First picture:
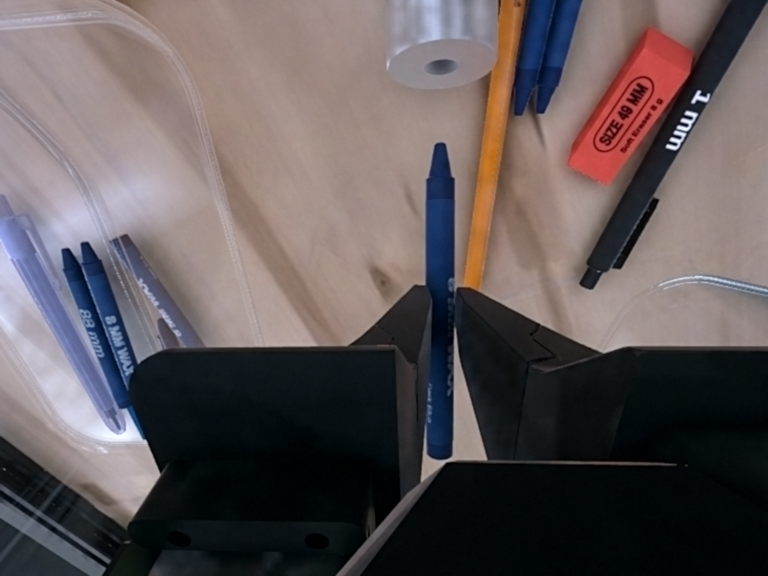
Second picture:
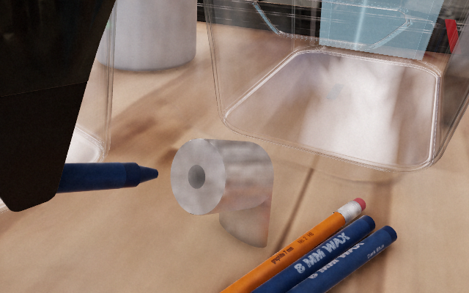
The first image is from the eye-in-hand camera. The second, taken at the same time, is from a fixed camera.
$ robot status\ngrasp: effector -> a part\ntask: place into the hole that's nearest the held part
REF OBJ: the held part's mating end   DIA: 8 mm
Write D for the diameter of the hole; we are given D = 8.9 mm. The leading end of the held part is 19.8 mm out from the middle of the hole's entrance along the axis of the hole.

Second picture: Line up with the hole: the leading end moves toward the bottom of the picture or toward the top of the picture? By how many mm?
Down, 1.6 mm
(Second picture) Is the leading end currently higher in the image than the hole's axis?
Yes
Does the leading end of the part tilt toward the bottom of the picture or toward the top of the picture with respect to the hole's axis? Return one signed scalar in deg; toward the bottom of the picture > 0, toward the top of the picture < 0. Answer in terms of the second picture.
-0.8
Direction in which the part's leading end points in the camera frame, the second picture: [0.63, 0.01, 0.78]
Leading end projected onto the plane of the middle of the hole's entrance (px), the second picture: (196, 172)
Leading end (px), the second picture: (155, 173)
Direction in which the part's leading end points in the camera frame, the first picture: [-0.02, -0.99, -0.13]
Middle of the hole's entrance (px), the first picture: (441, 67)
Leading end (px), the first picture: (440, 143)
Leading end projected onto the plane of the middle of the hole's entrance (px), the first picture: (439, 64)
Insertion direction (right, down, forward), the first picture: [-0.02, -0.99, -0.11]
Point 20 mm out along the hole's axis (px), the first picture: (441, 145)
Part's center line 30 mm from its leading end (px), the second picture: (72, 177)
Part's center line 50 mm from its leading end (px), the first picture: (439, 326)
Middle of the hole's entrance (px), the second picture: (196, 176)
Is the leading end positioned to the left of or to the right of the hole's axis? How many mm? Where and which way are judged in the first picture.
Left, 0.4 mm
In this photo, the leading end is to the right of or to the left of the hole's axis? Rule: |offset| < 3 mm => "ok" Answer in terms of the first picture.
ok
